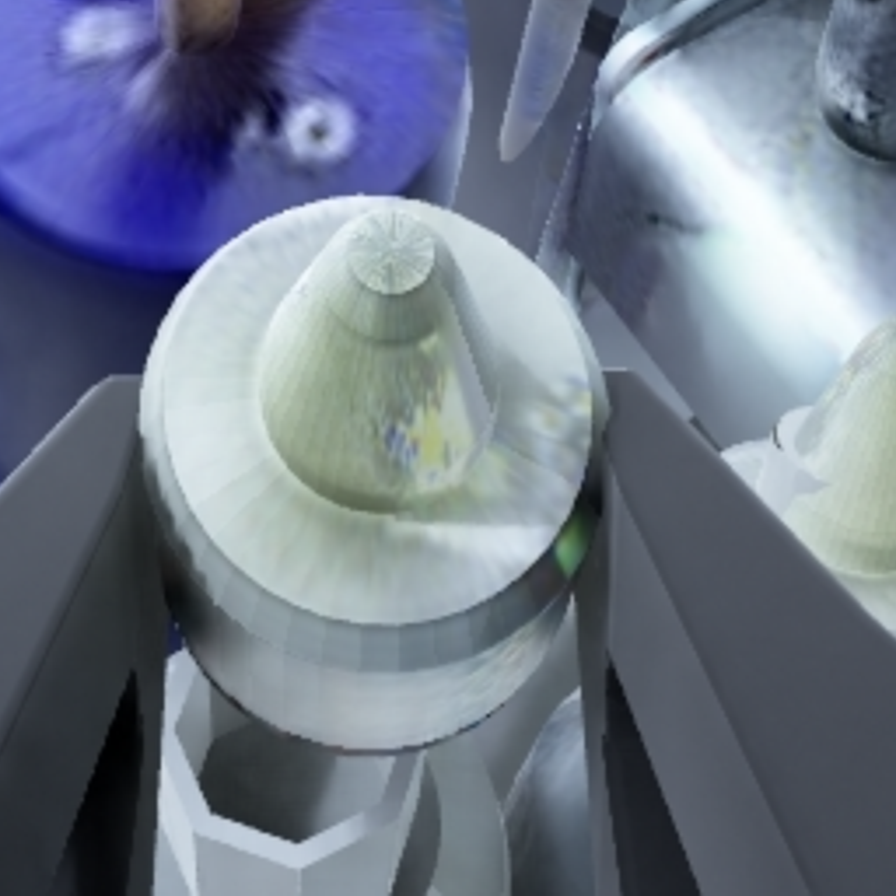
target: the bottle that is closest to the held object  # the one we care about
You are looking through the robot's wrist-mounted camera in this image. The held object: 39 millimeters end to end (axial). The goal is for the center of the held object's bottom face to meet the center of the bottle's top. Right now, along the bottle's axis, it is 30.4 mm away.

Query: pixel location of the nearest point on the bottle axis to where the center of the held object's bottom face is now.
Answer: [295, 524]

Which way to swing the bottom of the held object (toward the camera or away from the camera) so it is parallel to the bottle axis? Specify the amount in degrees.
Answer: Toward, 7 deg

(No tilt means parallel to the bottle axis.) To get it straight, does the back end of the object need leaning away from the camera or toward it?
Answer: Away from the camera

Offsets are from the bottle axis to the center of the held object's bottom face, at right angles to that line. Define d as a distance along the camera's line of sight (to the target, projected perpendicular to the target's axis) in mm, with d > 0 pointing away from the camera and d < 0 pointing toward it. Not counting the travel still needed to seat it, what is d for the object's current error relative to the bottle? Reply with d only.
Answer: -0.8

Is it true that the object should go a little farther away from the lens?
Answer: Yes

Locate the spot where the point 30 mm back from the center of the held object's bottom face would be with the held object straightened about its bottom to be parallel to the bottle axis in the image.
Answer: [385, 254]

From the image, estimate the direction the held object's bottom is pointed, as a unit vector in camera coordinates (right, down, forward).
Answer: [-0.02, 0.55, 0.83]

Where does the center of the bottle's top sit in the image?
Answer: [290, 722]

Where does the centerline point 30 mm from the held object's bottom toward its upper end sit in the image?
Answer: [369, 328]

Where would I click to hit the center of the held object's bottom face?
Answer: [362, 541]

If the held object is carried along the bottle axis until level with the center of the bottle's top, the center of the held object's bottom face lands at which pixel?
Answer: [346, 737]

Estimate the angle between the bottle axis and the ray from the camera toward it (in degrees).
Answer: 19 deg

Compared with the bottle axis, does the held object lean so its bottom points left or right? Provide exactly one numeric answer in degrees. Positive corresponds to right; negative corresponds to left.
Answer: 1

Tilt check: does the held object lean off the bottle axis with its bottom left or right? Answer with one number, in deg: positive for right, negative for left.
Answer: 1

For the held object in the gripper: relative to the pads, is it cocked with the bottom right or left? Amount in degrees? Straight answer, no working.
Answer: Left, 1 deg
